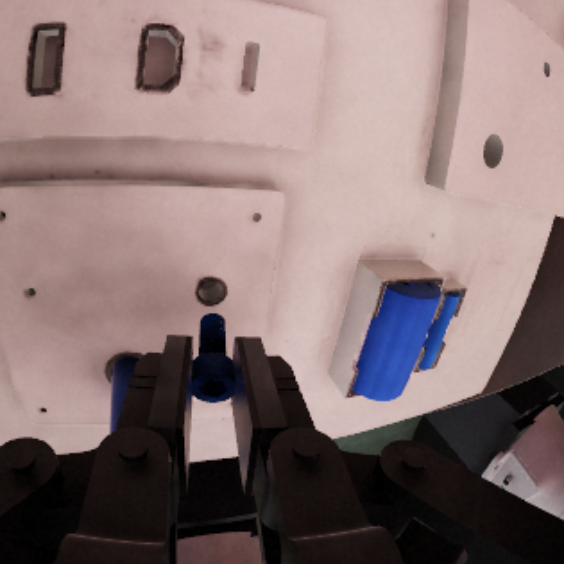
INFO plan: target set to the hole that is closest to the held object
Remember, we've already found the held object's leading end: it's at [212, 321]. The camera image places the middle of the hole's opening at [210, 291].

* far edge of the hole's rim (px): [214, 301]
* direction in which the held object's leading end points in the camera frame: [-0.09, -0.51, 0.85]
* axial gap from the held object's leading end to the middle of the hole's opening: 20.3 mm
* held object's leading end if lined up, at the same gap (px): [221, 320]
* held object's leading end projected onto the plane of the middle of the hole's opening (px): [202, 292]

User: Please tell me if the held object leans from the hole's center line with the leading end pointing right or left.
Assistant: right

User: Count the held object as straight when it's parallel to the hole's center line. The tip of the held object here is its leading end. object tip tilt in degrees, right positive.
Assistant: 11.7
